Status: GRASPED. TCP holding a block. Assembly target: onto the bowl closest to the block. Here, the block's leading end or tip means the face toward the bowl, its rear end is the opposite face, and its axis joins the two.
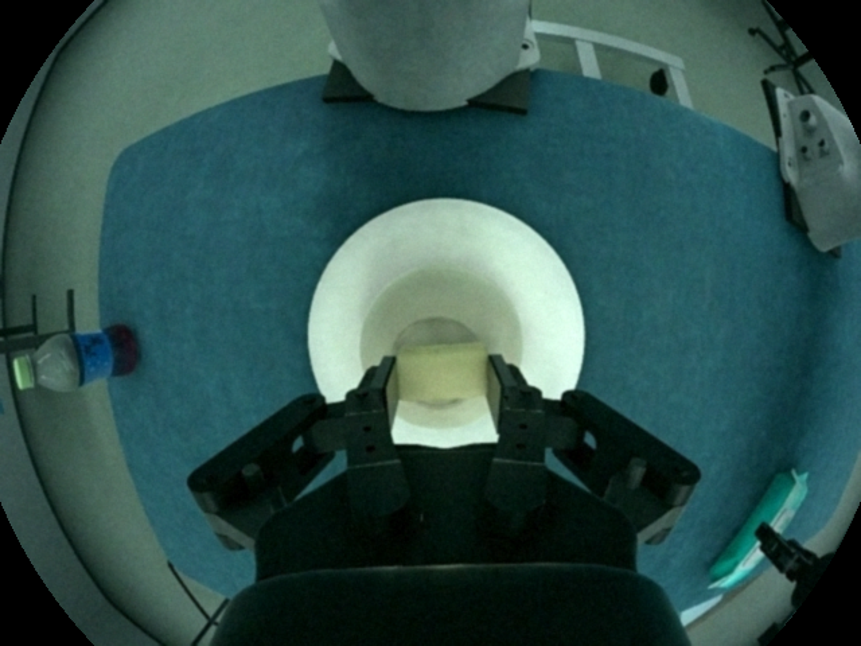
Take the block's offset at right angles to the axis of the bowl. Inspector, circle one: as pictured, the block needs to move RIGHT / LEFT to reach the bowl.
Left
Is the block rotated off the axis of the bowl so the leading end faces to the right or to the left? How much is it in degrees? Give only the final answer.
4° left
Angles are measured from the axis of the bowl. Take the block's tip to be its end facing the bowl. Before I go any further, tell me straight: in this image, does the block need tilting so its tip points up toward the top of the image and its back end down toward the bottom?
No
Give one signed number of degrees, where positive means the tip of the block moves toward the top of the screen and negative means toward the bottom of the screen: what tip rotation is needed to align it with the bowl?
-5
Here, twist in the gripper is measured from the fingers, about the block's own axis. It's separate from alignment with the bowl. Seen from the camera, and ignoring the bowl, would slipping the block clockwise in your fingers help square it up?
Yes
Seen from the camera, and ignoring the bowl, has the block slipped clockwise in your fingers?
No
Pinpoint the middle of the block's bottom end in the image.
(442, 366)
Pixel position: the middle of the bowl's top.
(436, 364)
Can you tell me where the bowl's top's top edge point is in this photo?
(436, 317)
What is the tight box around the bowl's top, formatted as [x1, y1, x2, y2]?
[390, 317, 482, 407]
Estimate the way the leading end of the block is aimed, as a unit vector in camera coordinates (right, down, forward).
[0.02, -0.20, 0.98]
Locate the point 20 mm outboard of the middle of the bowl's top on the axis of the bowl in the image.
(433, 373)
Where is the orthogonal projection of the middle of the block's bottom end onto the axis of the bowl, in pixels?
(434, 368)
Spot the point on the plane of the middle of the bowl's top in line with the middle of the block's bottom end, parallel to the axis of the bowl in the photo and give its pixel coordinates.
(443, 362)
